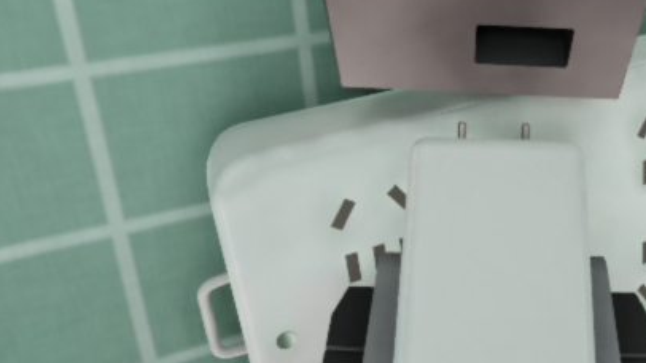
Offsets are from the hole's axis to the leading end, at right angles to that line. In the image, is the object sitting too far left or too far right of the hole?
Left
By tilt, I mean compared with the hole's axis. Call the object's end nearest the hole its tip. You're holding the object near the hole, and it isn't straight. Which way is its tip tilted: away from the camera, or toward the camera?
toward
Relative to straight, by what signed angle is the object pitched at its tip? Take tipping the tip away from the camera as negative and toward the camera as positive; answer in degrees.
+14.9°
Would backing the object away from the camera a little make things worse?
Yes
